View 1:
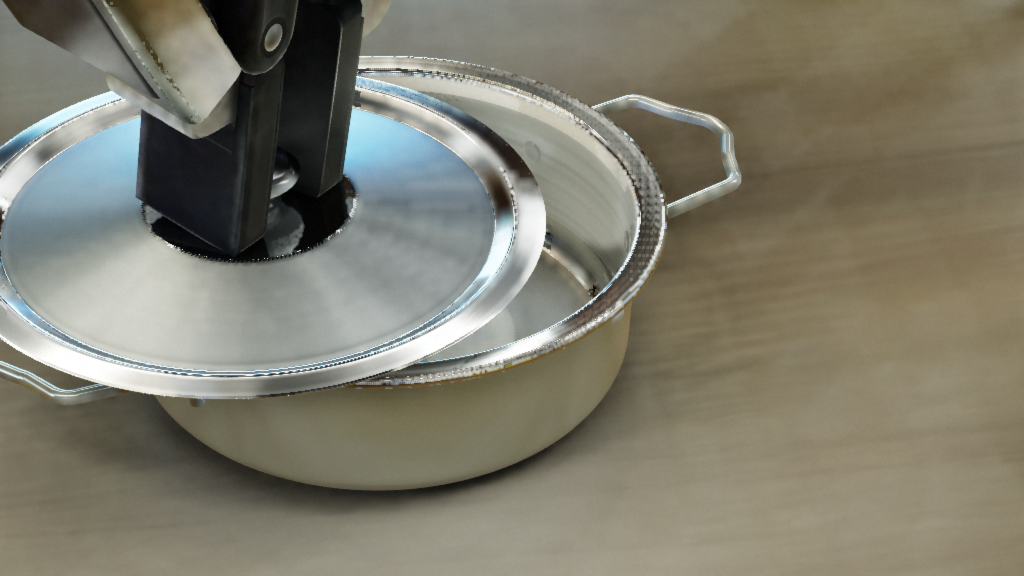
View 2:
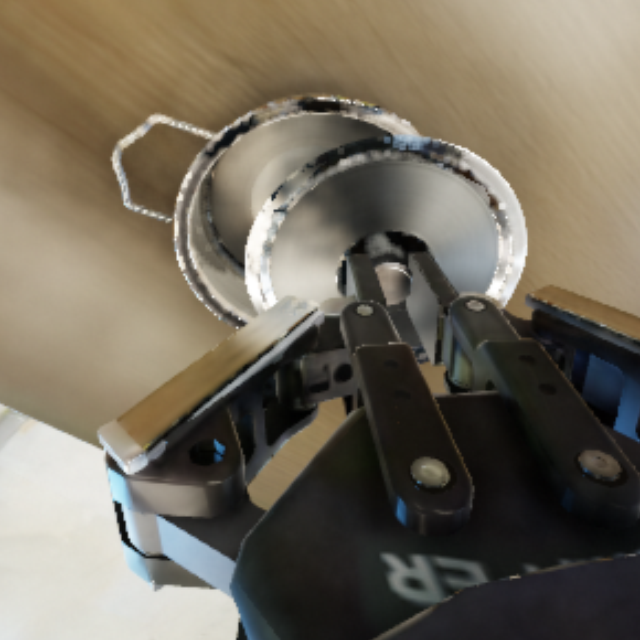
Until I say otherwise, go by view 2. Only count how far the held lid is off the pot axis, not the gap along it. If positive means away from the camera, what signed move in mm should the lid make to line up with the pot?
-15.0 mm
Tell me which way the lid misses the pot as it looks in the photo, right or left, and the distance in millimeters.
Right, 20.4 millimeters
